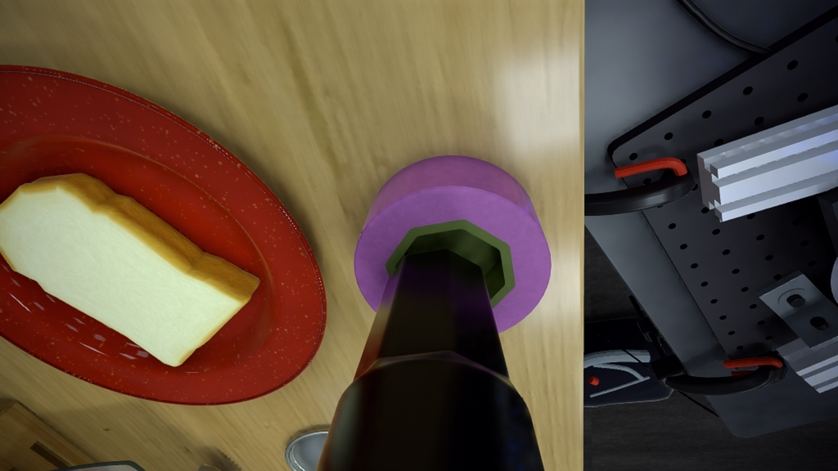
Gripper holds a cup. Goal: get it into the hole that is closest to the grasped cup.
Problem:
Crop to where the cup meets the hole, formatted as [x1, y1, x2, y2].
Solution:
[250, 91, 630, 471]
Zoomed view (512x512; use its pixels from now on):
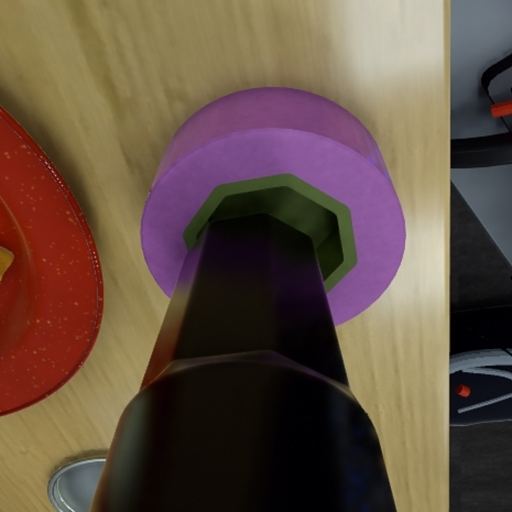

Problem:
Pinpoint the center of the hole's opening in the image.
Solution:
(270, 248)

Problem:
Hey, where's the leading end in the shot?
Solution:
(252, 266)

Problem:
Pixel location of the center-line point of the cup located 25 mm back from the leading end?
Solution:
(251, 312)

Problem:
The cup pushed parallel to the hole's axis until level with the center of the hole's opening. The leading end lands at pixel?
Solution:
(253, 261)

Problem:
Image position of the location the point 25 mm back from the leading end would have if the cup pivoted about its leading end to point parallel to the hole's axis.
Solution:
(250, 312)

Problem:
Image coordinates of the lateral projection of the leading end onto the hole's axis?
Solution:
(270, 253)

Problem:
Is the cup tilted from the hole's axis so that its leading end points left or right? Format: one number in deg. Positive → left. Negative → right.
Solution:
0

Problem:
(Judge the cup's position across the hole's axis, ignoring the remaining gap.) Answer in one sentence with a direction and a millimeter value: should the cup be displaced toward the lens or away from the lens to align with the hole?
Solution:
It should be displaced 6.9 mm toward the lens.

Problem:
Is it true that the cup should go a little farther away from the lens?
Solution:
No

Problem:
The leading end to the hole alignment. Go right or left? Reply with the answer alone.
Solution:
Right
